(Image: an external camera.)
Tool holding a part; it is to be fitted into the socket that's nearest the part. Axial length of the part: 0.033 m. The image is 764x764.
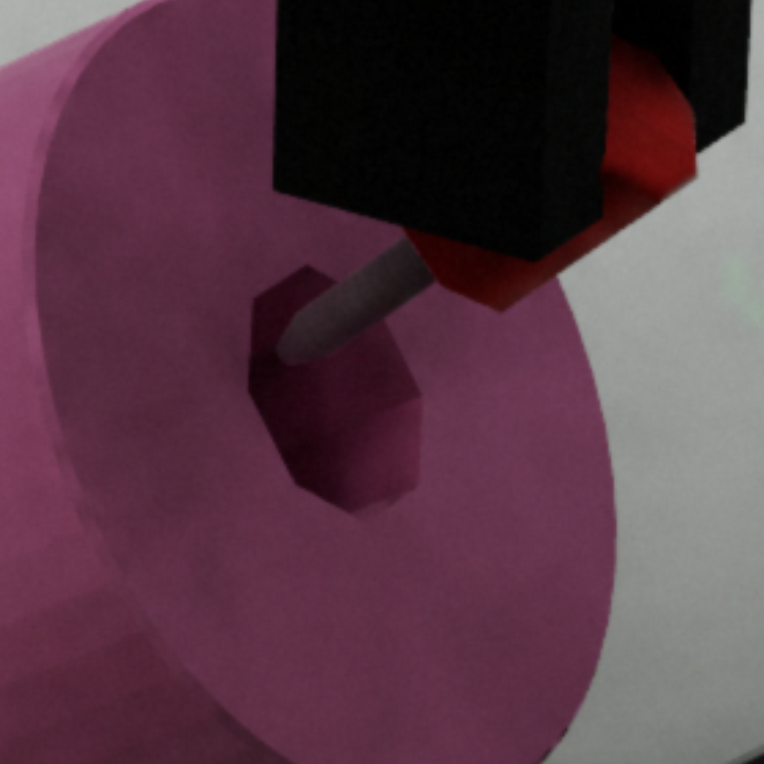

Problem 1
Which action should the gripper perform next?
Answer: Swing the part's tail end 10 degrees down in the image and 2 degrees away from the camera, pivoting on its leading end. Shift the part 3.4 mm down in the image and 7.9 mm away from the camera. Then slide it straight in.

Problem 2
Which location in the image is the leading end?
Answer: (283, 355)

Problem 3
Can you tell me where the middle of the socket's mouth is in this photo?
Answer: (336, 393)

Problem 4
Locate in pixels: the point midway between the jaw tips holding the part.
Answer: (508, 191)

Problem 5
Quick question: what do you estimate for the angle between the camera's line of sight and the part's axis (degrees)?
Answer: 50 degrees

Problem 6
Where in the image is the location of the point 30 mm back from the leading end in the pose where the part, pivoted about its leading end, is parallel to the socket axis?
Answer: (651, 202)

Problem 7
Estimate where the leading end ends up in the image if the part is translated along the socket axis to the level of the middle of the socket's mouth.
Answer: (243, 371)

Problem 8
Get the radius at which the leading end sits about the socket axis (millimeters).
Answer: 8.6 mm
